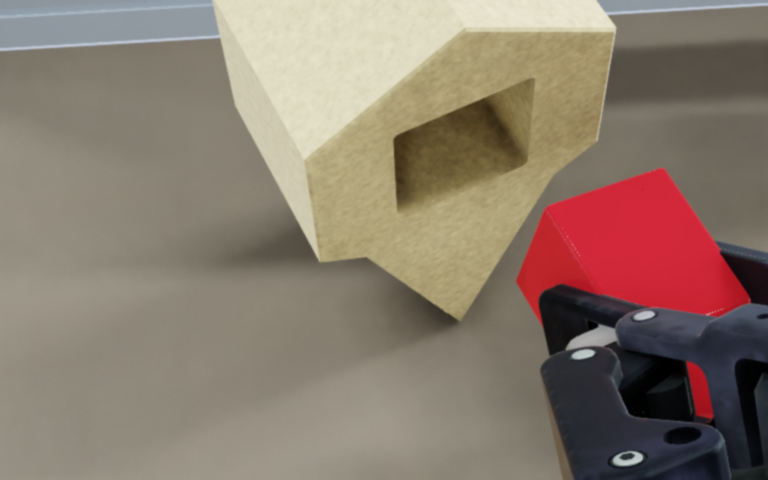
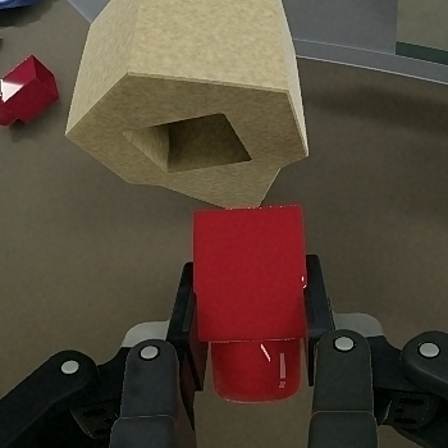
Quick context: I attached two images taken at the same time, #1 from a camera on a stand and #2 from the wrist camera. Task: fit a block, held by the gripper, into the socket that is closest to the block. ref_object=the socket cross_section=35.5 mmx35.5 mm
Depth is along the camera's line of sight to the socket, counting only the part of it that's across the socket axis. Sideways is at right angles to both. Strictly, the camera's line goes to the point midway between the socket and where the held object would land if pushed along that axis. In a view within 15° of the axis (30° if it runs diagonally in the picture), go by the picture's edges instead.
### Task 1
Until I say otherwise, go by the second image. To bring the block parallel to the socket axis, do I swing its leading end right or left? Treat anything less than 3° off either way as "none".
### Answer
none

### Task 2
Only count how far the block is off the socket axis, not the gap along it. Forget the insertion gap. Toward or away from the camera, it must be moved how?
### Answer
Toward the camera

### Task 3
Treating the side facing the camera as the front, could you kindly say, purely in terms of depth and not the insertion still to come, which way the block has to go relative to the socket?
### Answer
Toward the front

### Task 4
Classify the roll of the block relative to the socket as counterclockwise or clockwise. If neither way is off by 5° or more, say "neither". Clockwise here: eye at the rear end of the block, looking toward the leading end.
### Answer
Clockwise

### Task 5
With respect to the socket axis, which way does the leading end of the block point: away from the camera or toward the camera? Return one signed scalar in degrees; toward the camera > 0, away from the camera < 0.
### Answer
1

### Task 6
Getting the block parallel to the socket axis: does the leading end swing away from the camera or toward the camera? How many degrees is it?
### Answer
Away, 1°
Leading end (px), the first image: (588, 225)
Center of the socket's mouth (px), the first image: (464, 151)
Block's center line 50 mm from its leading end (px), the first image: (704, 406)
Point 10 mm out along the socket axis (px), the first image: (484, 183)
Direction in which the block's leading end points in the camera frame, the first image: [-0.43, -0.78, 0.45]
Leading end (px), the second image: (250, 222)
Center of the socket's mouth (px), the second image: (190, 147)
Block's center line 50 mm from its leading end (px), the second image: (256, 377)
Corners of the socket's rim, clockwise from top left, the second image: (120, 132), (223, 112), (252, 160), (166, 173)
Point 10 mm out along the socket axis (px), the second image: (190, 173)
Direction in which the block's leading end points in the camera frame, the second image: [-0.04, -0.91, 0.41]
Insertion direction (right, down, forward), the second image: [-0.04, -0.90, 0.43]
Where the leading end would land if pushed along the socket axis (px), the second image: (247, 149)
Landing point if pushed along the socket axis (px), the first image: (531, 140)
